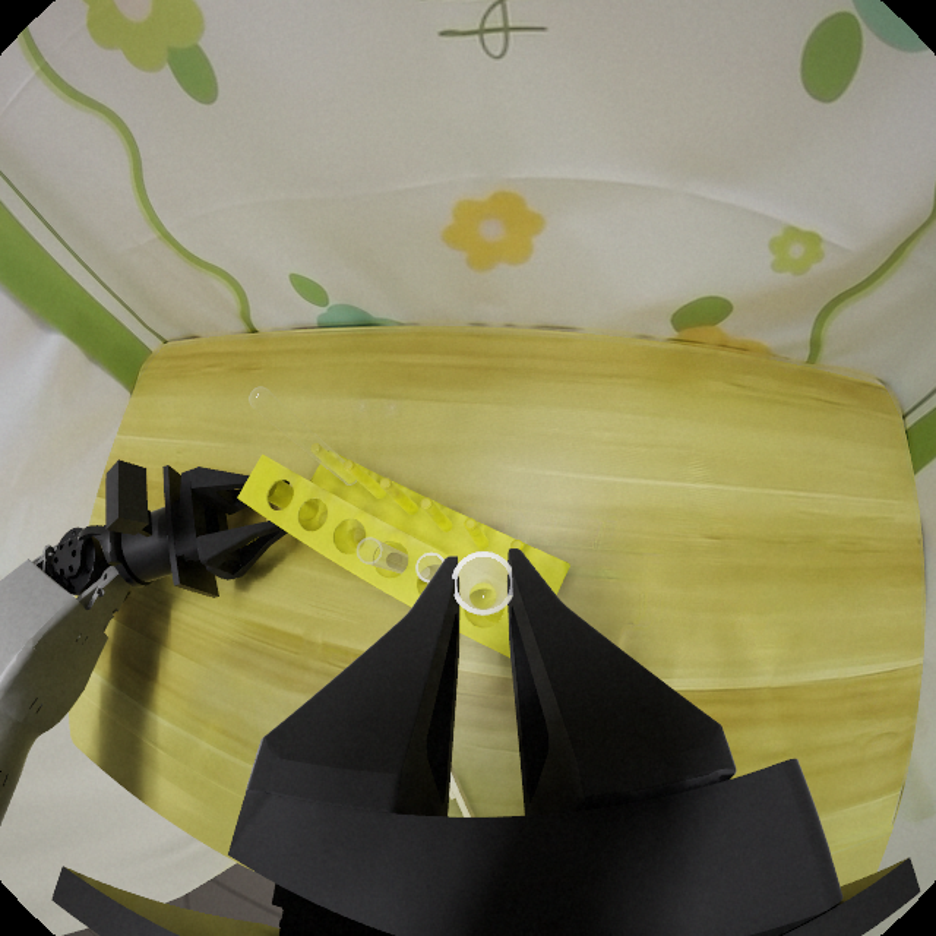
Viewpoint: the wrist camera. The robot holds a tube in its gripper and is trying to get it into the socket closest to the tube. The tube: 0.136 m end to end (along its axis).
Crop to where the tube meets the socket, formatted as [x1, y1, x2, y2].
[410, 540, 560, 690]
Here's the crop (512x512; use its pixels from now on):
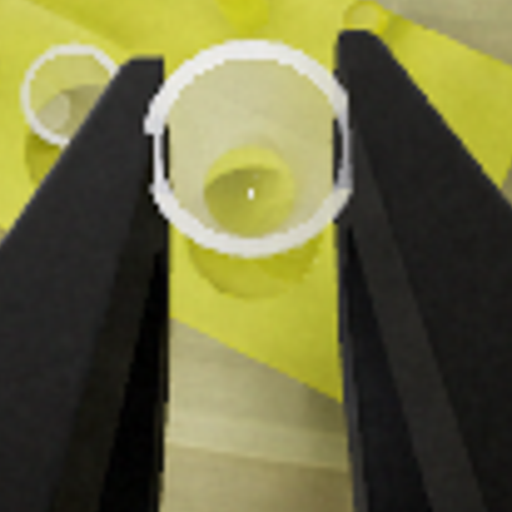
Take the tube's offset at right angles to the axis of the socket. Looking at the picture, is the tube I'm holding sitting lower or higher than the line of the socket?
higher
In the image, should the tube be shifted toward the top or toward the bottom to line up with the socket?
Toward the bottom
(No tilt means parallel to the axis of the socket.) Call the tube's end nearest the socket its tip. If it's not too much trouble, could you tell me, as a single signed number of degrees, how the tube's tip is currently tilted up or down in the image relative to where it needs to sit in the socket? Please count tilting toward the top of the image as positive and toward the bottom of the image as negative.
+2°
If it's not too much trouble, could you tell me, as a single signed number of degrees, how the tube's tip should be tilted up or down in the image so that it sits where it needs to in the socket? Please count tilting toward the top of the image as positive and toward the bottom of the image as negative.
-2°
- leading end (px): (249, 191)
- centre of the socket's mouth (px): (253, 232)
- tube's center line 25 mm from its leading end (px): (250, 188)
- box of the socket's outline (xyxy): [185, 165, 321, 300]
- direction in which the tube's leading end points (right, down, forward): [0.03, 0.31, 0.95]
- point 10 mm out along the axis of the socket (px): (246, 231)
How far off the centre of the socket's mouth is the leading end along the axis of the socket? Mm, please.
Can't tell exactly from nearly end-on: about 10 to 36 mm. A side view would help.
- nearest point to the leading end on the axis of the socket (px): (243, 230)
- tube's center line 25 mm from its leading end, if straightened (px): (230, 182)
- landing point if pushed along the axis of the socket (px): (259, 196)
